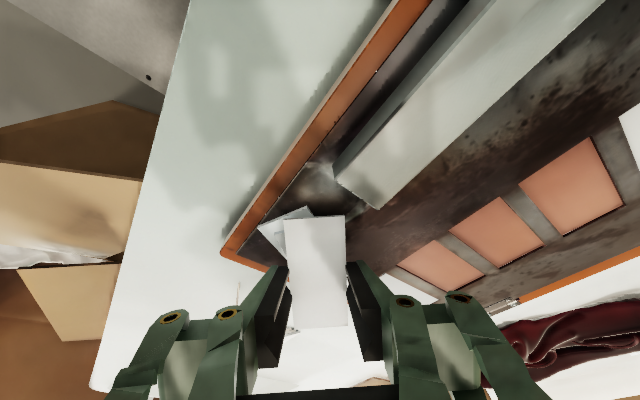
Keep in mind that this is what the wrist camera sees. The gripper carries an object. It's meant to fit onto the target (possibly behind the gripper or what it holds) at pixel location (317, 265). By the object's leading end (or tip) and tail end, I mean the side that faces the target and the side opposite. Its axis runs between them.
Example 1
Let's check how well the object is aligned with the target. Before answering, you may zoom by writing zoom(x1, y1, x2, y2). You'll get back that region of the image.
zoom(180, 100, 440, 360)
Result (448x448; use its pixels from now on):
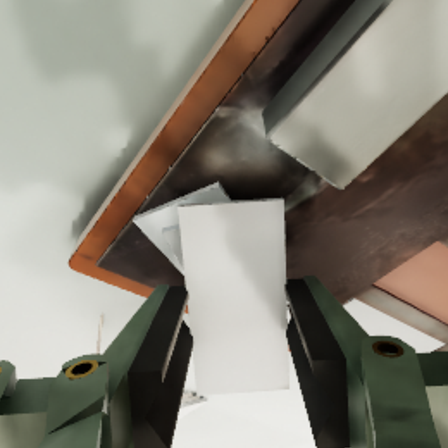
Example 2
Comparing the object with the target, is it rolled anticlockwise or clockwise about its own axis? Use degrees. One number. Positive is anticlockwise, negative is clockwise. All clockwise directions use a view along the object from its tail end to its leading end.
-12
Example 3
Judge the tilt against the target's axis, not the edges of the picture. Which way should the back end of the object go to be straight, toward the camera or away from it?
Away from the camera, by 23°.
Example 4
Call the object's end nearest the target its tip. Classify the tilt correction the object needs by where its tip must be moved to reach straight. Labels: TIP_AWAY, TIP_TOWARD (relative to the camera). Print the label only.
TIP_TOWARD
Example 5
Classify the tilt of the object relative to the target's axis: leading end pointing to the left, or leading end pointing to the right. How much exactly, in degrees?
0°
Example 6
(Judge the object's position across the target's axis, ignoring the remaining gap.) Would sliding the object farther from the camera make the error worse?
No
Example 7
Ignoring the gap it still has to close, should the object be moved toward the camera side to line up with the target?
No
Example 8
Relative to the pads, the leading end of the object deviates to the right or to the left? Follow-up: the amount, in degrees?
Unclear from this view: probably between 34° left and 29° right. A closer look or another angle would help.
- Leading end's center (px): (237, 300)
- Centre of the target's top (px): (236, 284)
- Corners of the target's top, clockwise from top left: (160, 231), (256, 210), (293, 325), (221, 337)
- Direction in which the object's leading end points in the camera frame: [-0.03, -0.22, 0.97]
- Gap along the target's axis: 15.9 mm
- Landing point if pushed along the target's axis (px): (236, 265)
